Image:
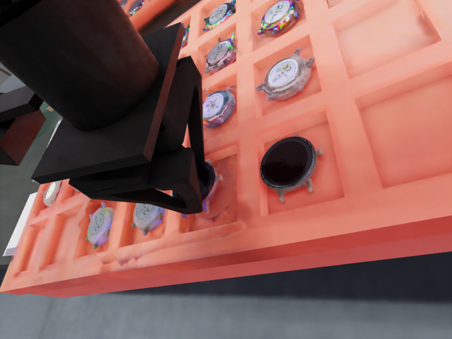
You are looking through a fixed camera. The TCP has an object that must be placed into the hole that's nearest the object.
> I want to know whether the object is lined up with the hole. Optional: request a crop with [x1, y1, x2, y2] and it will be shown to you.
[130, 120, 300, 290]
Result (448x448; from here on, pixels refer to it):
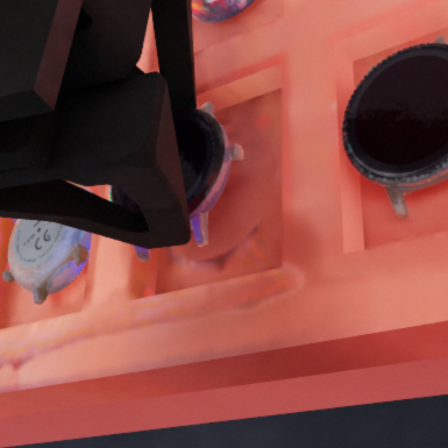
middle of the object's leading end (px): (182, 182)
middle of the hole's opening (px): (207, 180)
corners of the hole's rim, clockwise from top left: (148, 113), (283, 60), (283, 268), (128, 303)
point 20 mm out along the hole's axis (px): (164, 154)
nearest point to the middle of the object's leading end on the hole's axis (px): (200, 176)
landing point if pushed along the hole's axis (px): (189, 186)

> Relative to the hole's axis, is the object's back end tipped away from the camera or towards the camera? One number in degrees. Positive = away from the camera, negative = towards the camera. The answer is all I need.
-1

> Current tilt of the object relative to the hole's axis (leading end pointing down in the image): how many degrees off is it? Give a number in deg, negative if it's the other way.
5

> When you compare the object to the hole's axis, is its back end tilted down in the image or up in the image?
up

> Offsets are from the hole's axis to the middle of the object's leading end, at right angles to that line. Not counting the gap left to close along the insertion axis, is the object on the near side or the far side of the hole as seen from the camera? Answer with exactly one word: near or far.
far
